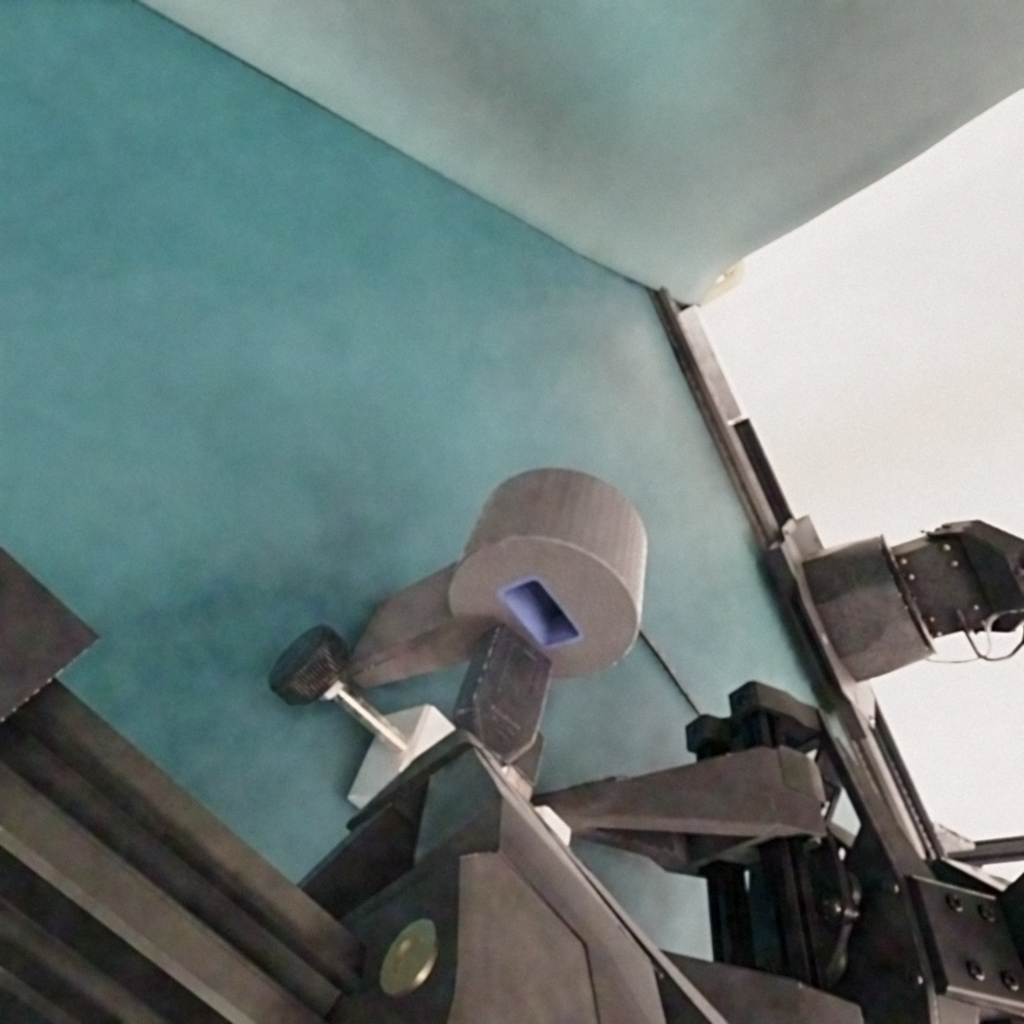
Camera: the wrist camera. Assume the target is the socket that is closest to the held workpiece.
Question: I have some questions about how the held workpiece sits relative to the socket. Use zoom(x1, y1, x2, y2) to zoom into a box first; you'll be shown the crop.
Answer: zoom(400, 560, 630, 790)
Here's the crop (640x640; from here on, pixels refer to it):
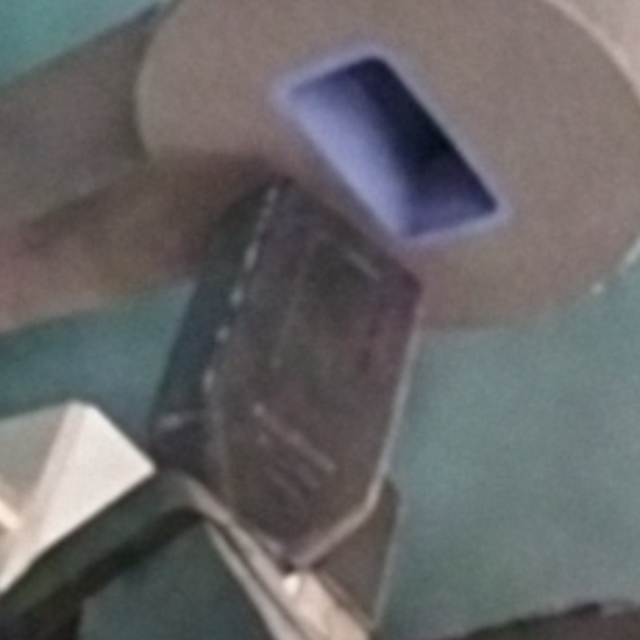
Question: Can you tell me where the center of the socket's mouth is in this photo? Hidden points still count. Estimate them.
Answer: [391, 151]
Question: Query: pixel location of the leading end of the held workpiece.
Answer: [325, 246]
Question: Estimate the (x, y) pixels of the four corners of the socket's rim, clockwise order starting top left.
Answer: [274, 92], [380, 51], [507, 210], [401, 244]
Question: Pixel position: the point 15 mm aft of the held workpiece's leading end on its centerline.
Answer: [282, 386]
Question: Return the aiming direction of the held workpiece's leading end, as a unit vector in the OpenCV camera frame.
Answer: [0.23, -0.57, 0.78]
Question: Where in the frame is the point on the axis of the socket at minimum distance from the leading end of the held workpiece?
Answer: [386, 170]
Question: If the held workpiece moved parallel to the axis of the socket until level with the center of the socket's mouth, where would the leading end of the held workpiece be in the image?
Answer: [330, 228]
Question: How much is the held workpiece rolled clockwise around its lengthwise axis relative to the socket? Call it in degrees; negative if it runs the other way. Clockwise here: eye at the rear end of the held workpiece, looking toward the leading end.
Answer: -13.0
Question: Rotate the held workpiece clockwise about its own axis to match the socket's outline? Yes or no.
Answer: Yes
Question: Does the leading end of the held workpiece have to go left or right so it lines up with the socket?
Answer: Right
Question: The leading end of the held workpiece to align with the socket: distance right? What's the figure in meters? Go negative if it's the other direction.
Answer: 0.003
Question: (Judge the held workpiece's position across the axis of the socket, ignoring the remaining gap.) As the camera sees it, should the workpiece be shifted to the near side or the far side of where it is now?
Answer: the near side
